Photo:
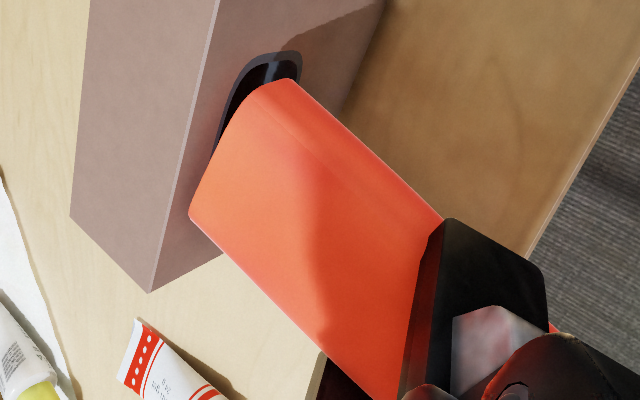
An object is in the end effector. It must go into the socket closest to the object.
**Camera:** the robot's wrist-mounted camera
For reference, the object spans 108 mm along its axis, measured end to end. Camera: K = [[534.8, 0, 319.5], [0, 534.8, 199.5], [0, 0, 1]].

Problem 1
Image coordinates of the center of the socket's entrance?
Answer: (249, 142)
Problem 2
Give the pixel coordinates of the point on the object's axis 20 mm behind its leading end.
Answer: (300, 211)
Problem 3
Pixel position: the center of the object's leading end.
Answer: (237, 151)
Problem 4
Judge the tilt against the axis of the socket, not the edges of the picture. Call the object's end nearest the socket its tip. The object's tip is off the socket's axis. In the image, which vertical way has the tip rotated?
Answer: Up
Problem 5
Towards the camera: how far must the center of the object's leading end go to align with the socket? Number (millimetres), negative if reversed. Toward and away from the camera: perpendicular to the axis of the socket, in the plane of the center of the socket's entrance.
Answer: -8
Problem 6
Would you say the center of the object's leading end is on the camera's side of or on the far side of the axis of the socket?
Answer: camera's side
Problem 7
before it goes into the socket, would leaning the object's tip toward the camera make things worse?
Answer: yes
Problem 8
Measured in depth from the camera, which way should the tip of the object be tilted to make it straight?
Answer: Away from the camera
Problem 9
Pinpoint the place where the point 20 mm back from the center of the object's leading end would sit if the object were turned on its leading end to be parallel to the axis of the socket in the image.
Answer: (302, 202)
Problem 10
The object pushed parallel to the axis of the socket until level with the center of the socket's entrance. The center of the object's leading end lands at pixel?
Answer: (226, 142)
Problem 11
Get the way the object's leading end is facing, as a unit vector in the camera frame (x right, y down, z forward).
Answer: [-0.72, -0.67, 0.17]
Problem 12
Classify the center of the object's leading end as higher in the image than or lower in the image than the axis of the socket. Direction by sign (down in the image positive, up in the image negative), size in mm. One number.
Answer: 3
